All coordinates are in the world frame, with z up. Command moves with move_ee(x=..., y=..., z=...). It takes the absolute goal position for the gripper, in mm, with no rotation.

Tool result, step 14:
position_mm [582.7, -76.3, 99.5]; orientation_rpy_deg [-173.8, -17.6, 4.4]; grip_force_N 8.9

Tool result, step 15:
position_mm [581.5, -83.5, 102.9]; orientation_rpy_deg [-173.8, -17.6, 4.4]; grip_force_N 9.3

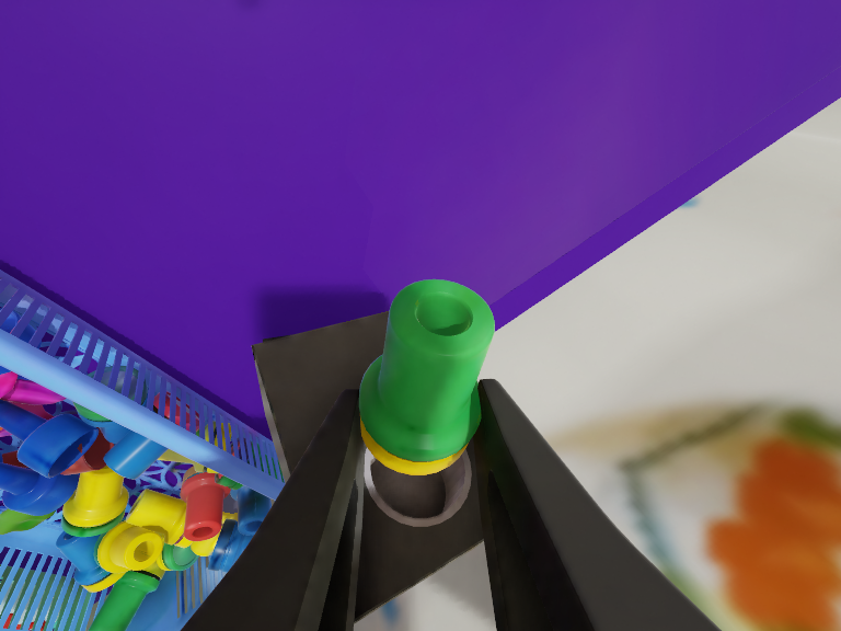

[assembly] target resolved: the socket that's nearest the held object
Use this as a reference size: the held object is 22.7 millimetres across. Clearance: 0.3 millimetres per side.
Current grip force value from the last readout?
9.3 N
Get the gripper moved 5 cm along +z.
move_ee(x=581.5, y=-83.5, z=152.9)
